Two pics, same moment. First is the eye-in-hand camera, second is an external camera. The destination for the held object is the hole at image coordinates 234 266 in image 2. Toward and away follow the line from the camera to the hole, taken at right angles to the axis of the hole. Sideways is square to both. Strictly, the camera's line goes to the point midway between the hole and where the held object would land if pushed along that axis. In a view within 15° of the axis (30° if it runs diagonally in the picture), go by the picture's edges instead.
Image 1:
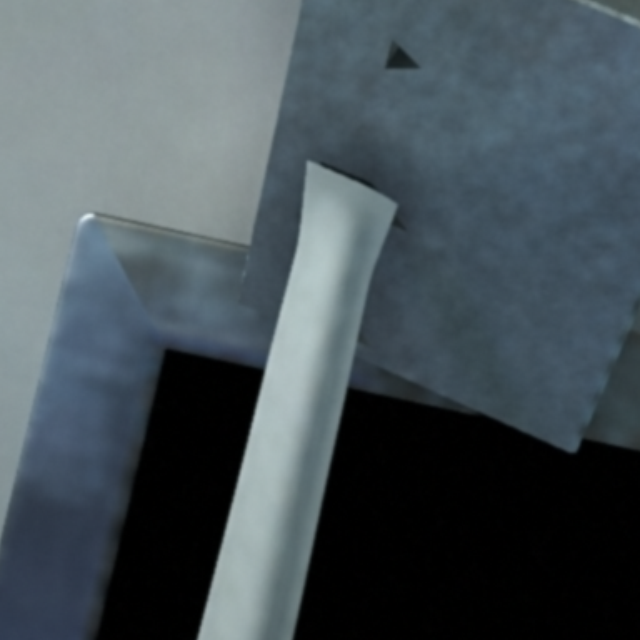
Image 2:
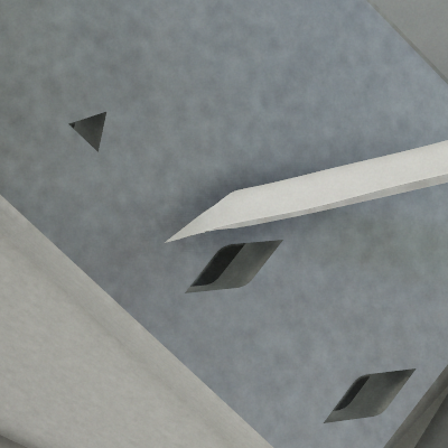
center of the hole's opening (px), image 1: (363, 196)
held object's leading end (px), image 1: (354, 181)
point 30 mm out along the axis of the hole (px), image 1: (266, 359)
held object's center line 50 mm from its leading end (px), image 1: (271, 534)
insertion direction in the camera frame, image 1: [0.35, -0.60, 0.72]
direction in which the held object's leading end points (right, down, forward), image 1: [0.14, -0.71, 0.69]
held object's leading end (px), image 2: (201, 216)
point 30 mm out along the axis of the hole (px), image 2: (334, 272)
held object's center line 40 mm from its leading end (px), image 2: (400, 169)
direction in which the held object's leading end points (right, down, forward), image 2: [-0.66, 0.16, 0.73]
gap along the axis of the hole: 7 mm
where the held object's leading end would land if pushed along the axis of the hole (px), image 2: (180, 215)
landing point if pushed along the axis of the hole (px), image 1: (375, 145)
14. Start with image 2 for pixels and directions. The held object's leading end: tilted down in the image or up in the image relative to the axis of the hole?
down
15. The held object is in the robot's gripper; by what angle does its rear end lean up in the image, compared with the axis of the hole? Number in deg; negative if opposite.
+8.3
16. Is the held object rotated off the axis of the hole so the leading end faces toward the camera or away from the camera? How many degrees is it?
toward, 11.1 deg
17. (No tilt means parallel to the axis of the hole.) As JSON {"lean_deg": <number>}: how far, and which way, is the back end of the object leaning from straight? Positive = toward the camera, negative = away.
{"lean_deg": -11.1}
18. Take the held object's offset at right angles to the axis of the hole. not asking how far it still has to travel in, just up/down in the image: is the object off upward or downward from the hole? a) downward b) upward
b
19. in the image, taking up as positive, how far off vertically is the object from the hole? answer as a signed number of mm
+6 mm
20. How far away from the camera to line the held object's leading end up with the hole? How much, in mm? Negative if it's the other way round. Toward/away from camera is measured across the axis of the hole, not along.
+8
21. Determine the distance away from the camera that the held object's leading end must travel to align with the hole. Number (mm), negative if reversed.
+8
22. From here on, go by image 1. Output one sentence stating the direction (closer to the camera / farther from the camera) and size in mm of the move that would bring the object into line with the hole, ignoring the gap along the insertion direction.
Move it 9 mm farther from the camera.
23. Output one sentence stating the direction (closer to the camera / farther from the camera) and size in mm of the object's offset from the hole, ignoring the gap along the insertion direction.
The object is 9 mm closer to the camera.
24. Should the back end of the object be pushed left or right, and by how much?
Left, 13.8°
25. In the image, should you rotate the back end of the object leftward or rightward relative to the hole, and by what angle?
Leftward, 13.8°
